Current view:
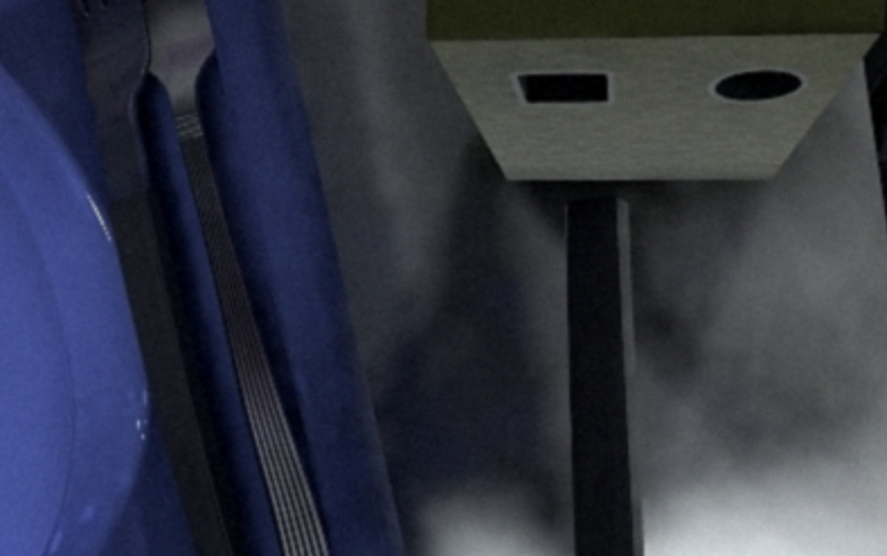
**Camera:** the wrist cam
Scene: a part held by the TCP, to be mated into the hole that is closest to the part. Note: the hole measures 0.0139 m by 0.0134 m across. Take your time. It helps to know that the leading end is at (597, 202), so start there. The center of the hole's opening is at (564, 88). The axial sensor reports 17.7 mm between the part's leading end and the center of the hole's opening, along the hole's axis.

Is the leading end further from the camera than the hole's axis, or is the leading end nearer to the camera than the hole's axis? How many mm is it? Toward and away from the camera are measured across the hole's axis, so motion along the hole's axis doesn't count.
0 mm

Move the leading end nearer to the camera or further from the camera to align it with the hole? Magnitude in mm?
0 mm

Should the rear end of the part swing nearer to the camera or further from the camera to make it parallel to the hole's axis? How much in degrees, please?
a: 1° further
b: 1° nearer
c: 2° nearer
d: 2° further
c

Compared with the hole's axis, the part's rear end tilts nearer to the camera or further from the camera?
further

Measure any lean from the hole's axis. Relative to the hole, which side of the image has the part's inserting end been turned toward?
Left

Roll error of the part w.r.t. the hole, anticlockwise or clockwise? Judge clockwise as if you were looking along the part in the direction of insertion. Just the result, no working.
anticlockwise

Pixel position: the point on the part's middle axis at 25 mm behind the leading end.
(602, 356)

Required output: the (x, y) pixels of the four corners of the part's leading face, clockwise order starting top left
(564, 200), (615, 195), (629, 203), (580, 208)

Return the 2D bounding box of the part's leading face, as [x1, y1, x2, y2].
[564, 195, 629, 208]

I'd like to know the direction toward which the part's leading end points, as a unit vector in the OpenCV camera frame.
[-0.05, -0.99, -0.14]

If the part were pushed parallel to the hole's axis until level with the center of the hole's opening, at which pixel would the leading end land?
(599, 88)

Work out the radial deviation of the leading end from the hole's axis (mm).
6 mm
